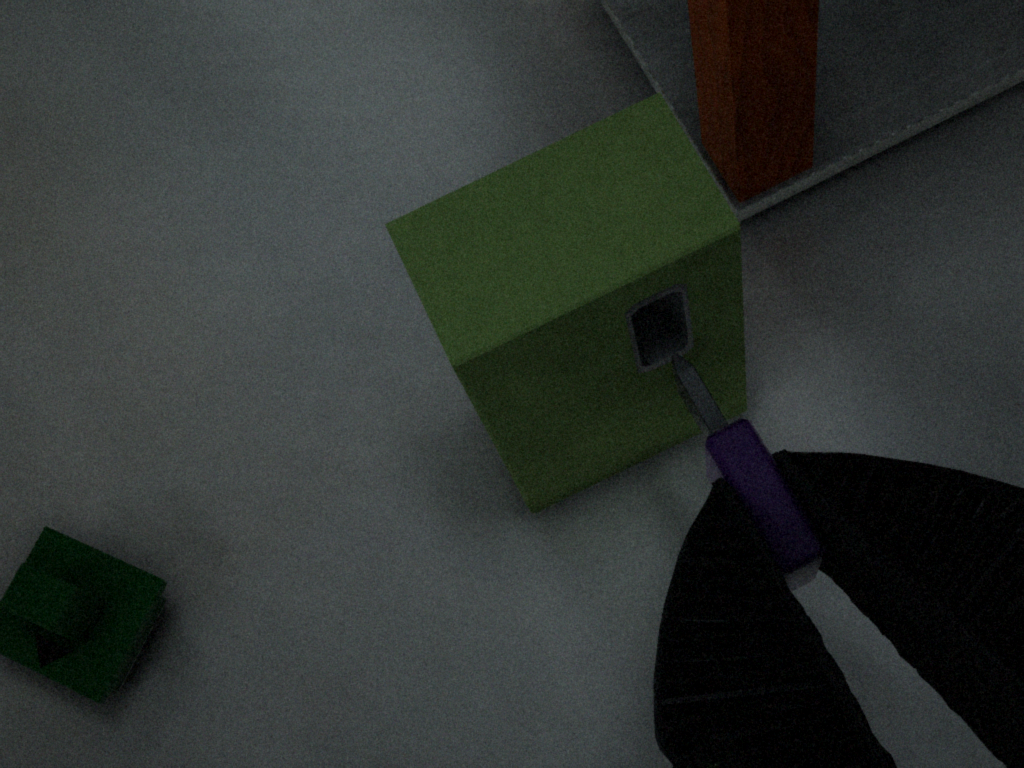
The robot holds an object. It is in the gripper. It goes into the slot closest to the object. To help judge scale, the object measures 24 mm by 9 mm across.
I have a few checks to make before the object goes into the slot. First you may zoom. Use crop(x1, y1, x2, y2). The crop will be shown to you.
crop(520, 300, 920, 700)
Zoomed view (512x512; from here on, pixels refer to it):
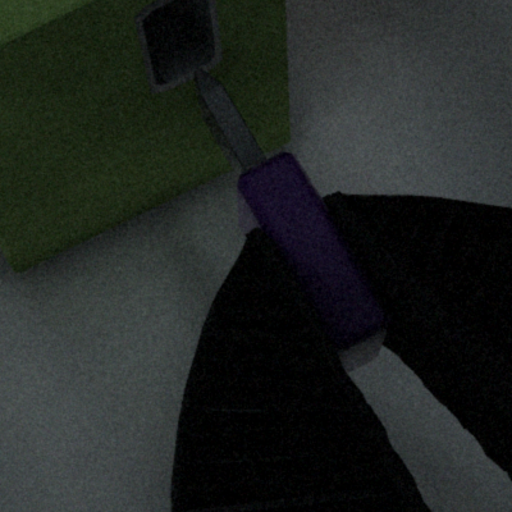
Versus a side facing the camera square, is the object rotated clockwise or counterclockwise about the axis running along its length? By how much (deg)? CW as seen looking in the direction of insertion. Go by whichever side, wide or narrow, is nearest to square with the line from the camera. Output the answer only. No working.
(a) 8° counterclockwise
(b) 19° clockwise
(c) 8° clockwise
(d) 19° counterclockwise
c
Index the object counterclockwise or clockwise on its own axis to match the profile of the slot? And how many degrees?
clockwise, 1°
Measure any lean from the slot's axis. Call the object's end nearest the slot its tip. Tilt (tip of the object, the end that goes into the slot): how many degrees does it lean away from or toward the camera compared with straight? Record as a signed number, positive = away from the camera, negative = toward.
-5°
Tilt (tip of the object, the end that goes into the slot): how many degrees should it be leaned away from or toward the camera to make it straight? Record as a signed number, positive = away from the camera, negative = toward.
5°
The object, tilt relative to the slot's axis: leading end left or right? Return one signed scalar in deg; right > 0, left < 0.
-2
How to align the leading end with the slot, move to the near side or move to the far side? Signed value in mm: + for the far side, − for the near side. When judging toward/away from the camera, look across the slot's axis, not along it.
-9.6
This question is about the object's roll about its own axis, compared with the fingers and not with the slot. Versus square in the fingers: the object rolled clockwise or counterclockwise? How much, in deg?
counterclockwise, 1°
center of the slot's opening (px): (180, 39)
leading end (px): (197, 77)
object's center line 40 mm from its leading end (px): (343, 322)
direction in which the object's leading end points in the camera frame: [-0.45, -0.83, 0.34]
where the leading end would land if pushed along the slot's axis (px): (190, 64)
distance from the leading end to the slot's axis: 9.6 mm
